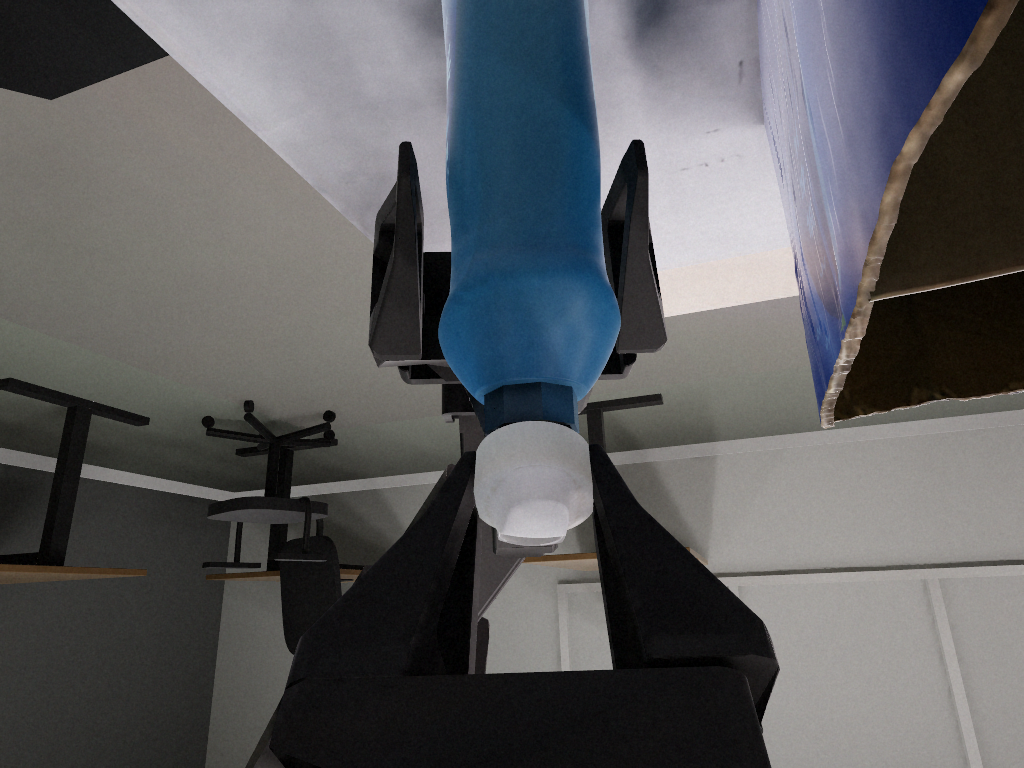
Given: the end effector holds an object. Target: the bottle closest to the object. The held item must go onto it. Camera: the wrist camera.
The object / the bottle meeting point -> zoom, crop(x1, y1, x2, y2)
crop(430, 370, 660, 600)
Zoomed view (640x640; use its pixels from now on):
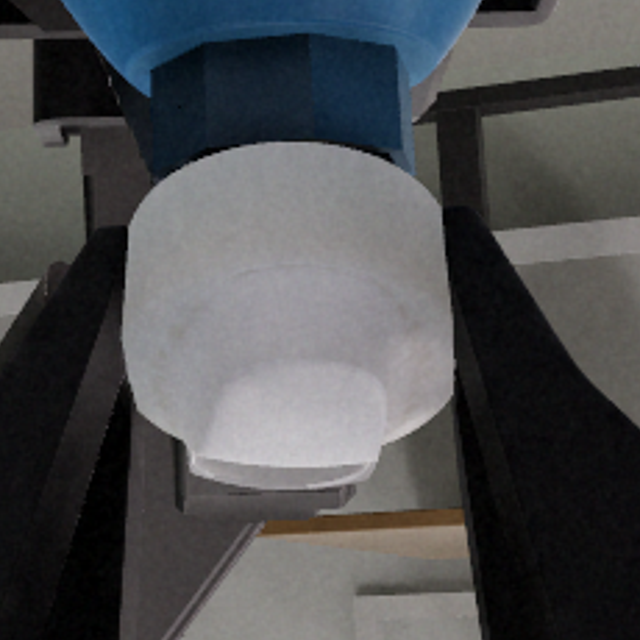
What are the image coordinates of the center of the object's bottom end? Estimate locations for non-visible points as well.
(288, 248)
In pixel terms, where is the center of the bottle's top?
(285, 174)
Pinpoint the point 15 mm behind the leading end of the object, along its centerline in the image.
(291, 377)
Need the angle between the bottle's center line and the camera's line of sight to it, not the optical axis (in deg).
76
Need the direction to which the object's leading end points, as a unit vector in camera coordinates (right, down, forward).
[0.01, -0.71, 0.70]
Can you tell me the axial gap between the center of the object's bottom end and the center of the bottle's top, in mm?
8
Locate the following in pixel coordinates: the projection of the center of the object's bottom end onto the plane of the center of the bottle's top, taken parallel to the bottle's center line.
(284, 173)
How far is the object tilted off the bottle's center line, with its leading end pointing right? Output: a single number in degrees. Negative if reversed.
1
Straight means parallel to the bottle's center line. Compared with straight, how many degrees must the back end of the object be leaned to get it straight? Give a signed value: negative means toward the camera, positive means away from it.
+26°
